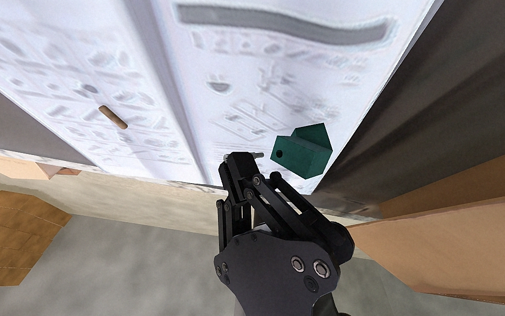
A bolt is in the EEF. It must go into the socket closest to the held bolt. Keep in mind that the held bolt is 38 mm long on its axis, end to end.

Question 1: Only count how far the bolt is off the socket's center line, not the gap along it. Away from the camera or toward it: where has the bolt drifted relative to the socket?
Away from it

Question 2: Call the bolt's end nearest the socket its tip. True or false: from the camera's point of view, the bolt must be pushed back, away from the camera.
False
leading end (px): (262, 154)
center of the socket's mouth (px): (279, 153)
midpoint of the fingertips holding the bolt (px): (231, 152)
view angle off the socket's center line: 37°
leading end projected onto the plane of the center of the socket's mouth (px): (274, 153)
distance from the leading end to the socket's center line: 5.1 mm
